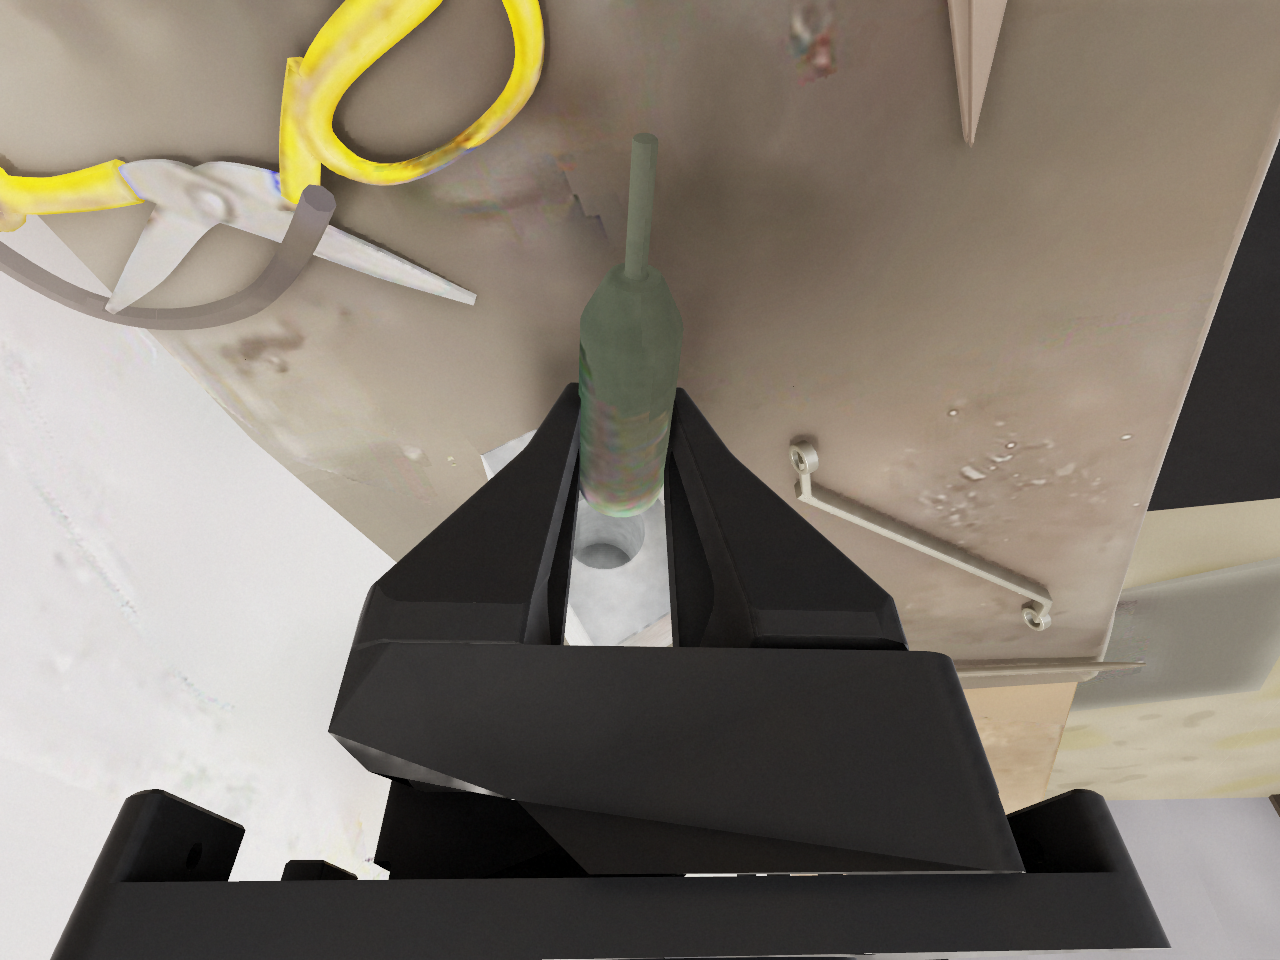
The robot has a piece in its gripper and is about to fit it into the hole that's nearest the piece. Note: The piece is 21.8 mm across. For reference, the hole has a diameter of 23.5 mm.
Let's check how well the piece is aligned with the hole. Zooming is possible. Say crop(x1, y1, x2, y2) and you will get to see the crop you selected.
crop(430, 260, 850, 680)
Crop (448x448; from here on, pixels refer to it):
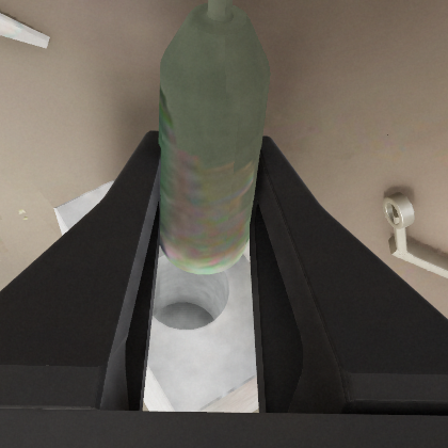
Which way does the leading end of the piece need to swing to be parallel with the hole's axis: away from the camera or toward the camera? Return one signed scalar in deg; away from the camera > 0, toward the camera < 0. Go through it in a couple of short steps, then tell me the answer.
If it were straight, the piece would be seen about 27° from end-on
It's seen about 40° from end-on
Its tail end leans 40 - 27 = 13° away from the camera, so its leading end points toward the camera
Answer: 13
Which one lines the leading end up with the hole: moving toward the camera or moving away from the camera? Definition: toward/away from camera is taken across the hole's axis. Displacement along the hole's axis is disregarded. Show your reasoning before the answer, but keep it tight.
Leading end at [202, 241], hole at [186, 288]
Gap along the axis ≈ 25.4 mm
Pushed straight in, it lands at [198, 284]
Its miss has a component of 5.4 px away from the camera
Scale that way ≈ 3.39 px/mm
Offset = 5.4 / 3.39 = 1.6 mm
Answer: Toward
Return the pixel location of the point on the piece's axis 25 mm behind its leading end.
[208, 165]
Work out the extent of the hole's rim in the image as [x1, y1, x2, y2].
[142, 249, 229, 329]
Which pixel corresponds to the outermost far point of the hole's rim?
[189, 249]
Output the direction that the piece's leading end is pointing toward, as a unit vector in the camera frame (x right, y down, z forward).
[-0.07, 0.65, 0.76]
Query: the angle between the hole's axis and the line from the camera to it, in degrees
23 degrees
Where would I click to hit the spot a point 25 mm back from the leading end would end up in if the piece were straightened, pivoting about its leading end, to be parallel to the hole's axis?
[208, 186]
